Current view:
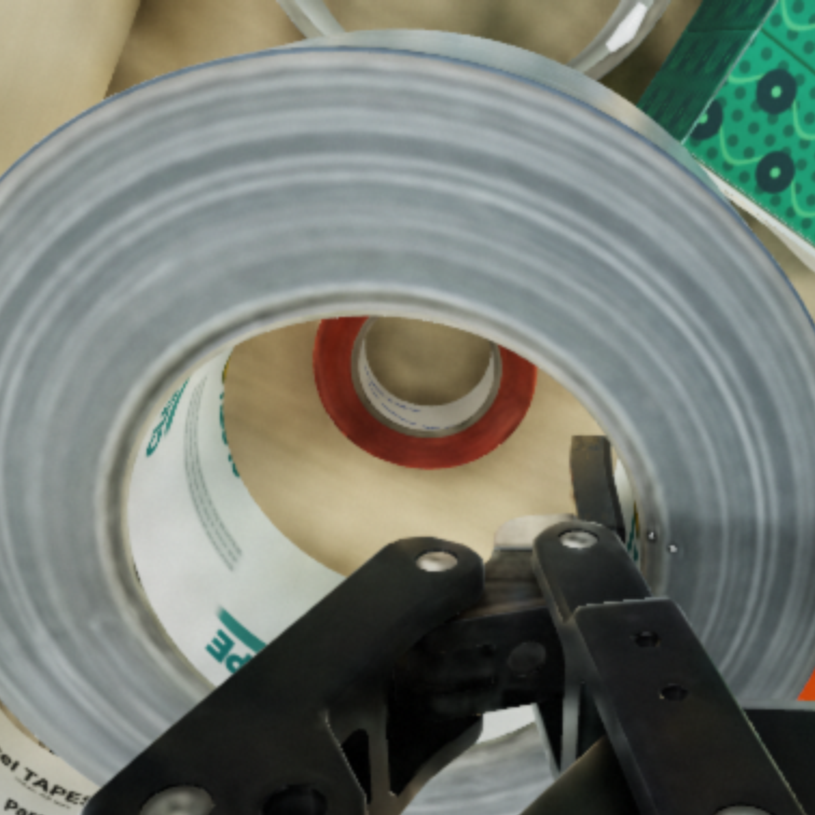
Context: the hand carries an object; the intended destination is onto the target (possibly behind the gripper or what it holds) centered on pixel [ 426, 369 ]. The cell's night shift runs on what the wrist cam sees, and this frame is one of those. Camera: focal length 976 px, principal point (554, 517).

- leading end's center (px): (423, 431)
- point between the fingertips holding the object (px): (711, 489)
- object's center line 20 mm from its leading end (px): (410, 477)
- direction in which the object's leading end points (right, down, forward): [0.00, -0.48, 0.88]
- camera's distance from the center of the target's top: 23.8 cm
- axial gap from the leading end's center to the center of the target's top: 49 mm
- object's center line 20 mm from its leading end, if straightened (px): (419, 473)
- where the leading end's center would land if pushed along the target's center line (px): (431, 354)
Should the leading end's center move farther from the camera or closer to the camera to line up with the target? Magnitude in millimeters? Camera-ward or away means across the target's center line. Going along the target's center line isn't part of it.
4 mm farther
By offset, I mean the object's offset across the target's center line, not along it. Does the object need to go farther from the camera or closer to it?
Farther from the camera, by 4 mm.
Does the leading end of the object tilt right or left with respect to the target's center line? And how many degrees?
4° right
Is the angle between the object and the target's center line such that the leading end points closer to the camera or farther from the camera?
closer
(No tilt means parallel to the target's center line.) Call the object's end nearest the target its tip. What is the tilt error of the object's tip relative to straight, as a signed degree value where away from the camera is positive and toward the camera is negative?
-3°
